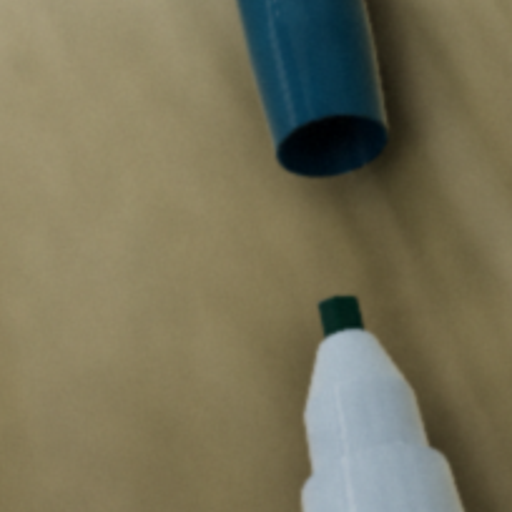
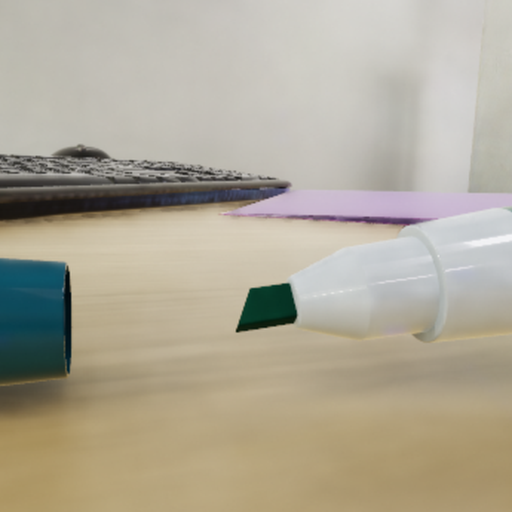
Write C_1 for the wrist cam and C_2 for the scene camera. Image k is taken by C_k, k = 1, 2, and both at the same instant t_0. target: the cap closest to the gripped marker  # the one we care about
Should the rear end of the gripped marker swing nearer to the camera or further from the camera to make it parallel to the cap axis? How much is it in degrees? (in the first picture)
Further, 7°
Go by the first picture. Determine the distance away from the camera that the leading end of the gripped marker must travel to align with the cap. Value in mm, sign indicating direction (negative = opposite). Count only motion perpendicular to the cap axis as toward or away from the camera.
0
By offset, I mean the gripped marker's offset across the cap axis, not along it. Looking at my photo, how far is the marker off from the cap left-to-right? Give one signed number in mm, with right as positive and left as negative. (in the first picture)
-4 mm
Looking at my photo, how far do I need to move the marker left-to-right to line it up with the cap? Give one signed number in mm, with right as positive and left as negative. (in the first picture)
+4 mm
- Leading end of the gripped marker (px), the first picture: (332, 294)
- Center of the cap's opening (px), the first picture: (332, 146)
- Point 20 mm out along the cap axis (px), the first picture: (365, 291)
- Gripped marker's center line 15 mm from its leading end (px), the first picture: (356, 407)
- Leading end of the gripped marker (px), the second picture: (233, 319)
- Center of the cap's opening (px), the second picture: (68, 319)
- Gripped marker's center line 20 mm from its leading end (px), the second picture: (385, 295)
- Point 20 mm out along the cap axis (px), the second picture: (232, 315)
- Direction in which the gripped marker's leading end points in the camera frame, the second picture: [-0.96, 0.13, -0.24]
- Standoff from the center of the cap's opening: 19 mm
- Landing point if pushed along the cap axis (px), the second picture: (65, 323)
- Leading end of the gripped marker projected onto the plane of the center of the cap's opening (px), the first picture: (302, 153)
